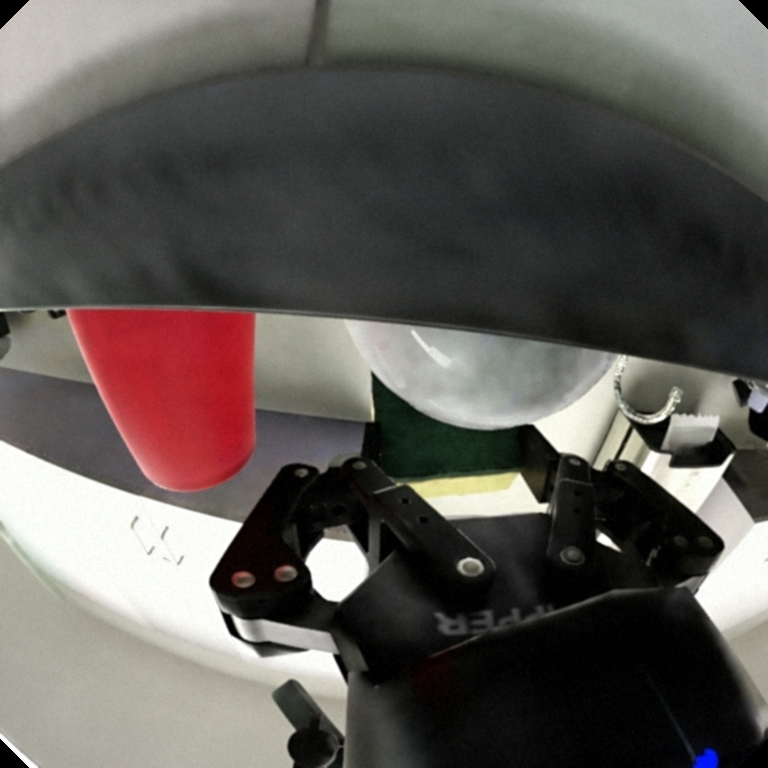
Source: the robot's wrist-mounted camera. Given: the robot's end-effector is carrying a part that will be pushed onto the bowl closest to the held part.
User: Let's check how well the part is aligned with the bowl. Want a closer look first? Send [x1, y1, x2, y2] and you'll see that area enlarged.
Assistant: [280, 240, 590, 550]
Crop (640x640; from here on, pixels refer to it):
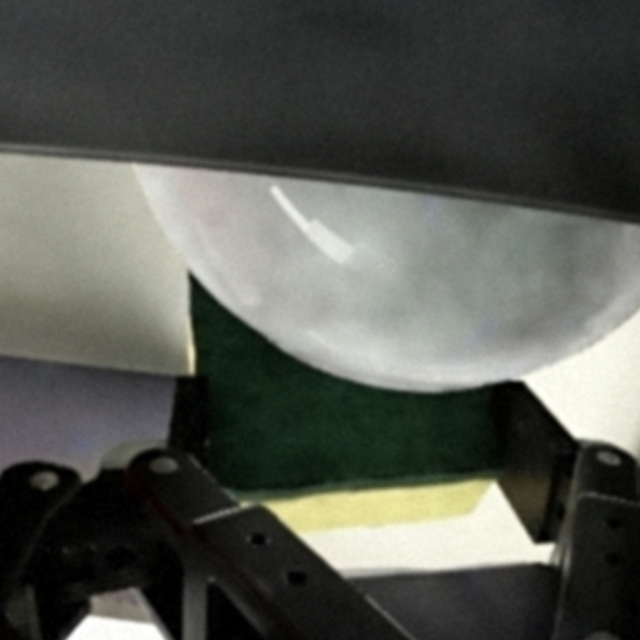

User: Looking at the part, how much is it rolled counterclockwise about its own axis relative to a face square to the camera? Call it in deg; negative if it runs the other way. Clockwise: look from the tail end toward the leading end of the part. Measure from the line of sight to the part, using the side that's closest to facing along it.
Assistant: -21

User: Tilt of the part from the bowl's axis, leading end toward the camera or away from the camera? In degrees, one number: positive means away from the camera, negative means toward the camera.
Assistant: -16

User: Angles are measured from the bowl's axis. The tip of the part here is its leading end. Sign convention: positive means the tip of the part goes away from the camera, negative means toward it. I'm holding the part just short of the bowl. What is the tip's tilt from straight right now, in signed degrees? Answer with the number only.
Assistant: -16

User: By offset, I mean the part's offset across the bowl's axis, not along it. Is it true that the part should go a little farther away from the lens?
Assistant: No

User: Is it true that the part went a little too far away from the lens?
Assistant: Yes

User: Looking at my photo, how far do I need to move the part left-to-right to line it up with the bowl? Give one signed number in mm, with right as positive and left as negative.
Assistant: +8 mm

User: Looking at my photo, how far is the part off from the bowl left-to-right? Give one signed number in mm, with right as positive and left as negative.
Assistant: -8 mm

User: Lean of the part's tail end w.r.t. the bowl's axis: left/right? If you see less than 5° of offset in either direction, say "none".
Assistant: none

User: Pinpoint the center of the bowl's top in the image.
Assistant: [386, 301]

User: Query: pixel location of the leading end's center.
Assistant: [342, 338]

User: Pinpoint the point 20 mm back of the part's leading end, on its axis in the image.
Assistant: [329, 389]

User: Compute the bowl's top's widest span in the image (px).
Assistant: 297 px

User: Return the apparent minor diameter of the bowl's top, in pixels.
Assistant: 143 px

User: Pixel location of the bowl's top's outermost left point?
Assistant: [239, 273]

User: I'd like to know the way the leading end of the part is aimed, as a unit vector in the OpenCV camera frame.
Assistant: [0.04, -0.70, -0.71]

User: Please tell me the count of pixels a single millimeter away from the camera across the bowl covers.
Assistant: 2.2

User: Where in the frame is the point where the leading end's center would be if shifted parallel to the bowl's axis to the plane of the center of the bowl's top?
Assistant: [355, 269]
